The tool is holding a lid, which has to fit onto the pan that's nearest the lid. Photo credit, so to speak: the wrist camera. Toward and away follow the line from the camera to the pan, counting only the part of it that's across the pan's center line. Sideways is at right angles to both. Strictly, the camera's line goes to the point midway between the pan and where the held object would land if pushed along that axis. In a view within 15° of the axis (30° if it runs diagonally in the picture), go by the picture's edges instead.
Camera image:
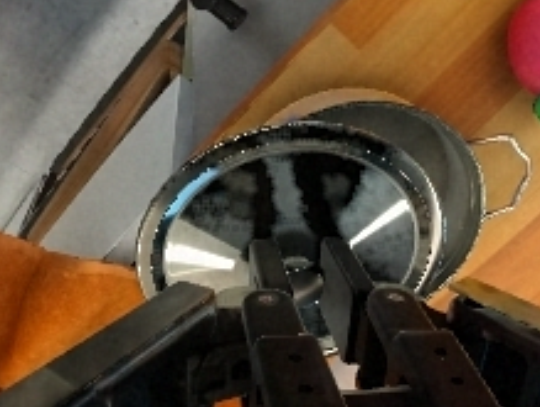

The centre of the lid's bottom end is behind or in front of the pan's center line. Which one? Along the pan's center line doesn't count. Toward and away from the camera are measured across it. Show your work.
Leading end at (293, 260), pan at (359, 231)
Gap along the axis ≈ 21.7 mm
Pushed straight on, it lands at (285, 221)
Its miss has a component of 31.6 px toward the viewer
Scale that way ≈ 2.3 px/mm
Offset = 31.6 / 2.3 = 13.7 mm
So: In front
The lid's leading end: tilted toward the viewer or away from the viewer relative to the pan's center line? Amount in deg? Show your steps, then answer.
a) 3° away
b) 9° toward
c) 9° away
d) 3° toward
Leading end at (293, 260)
10 mm back along its center line: (297, 282)
If it were straight, that would be at (297, 280)
The difference has a component of 1.4 px away from the viewer
At about 2.52 px/mm, that's 1.4 / 2.52 = 0.6 mm
Its back end leans asin(0.6 / 10) = 3° that way, so its leading end points toward the viewer
So: d
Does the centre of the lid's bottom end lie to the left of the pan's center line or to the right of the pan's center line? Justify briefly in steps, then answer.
Leading end at (293, 260), pan at (359, 231)
Gap along the axis ≈ 21.7 mm
Pushed straight on, it lands at (285, 221)
Its miss has a component of 67.8 px to the left
Scale that way ≈ 2.84 px/mm
Offset = 67.8 / 2.84 = 23.9 mm
So: Left
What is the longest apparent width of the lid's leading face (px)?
309
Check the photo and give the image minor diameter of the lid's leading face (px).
235
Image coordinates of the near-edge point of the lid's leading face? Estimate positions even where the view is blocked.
(242, 129)
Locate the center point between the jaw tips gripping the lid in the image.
(297, 264)
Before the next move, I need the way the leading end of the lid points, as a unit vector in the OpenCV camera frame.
[-0.01, -0.61, 0.79]
